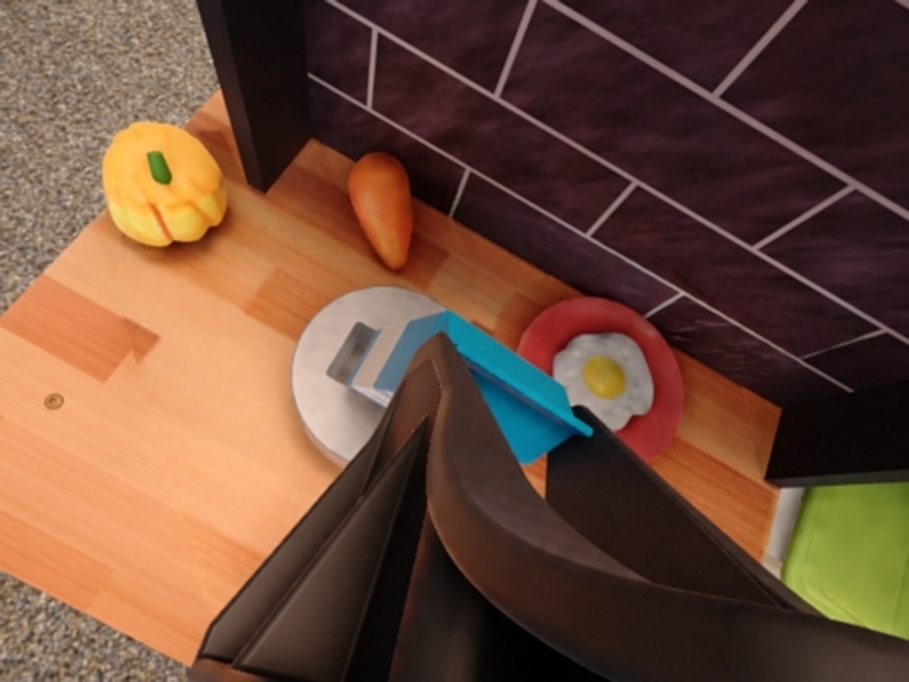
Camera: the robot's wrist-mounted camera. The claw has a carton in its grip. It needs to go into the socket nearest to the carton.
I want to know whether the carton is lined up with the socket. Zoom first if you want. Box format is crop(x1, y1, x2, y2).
crop(280, 150, 660, 530)
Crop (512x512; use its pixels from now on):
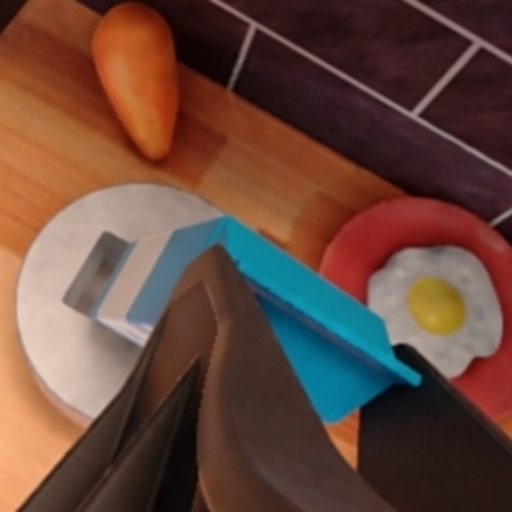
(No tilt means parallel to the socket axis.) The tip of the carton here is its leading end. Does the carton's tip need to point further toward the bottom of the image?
Yes
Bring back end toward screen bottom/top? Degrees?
Toward screen top, 13°
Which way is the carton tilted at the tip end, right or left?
Left
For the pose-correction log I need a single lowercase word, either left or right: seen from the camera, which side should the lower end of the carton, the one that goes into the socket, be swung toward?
right
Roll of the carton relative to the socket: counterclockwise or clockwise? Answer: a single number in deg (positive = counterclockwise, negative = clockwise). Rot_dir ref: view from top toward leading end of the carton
1
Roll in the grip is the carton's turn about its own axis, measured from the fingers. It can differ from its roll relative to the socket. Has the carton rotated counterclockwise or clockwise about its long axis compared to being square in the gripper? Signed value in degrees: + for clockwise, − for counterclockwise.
5
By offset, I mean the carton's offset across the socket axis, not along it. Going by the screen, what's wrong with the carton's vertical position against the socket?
It's low
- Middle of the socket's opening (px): (146,299)
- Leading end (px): (171,314)
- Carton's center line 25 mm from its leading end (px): (200,316)
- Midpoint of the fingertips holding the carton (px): (301,305)
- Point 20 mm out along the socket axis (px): (153,282)
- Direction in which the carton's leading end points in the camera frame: [-0.39, 0.05, 0.92]
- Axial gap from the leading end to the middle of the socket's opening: 8 mm
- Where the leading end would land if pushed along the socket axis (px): (168,320)
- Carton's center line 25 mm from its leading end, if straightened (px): (183,293)
